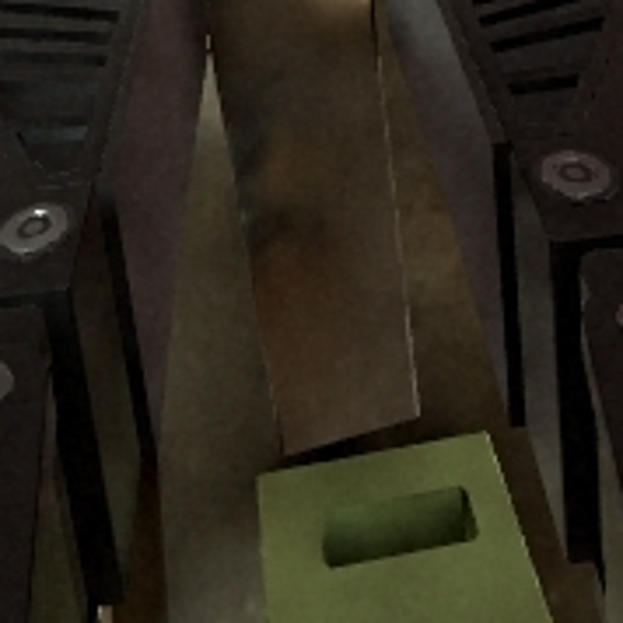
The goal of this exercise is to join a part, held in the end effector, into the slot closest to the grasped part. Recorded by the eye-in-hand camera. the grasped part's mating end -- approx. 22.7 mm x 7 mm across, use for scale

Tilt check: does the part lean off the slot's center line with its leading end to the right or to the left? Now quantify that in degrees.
0°

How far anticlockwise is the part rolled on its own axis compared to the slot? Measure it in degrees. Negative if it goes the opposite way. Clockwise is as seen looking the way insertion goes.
+4

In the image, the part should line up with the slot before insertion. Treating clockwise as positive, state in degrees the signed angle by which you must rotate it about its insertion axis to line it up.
+4°

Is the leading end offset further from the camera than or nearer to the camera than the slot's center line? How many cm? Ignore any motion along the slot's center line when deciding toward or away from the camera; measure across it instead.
0.05 cm further

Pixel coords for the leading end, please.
[348, 423]

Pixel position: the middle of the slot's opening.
[397, 525]

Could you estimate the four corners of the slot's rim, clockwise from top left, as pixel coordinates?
[317, 512], [464, 484], [481, 539], [324, 570]

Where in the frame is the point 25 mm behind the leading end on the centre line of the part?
[328, 283]

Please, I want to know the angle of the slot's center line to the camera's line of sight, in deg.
39

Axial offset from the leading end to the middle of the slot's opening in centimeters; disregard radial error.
1.96 cm

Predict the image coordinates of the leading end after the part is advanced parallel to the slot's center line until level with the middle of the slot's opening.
[362, 527]
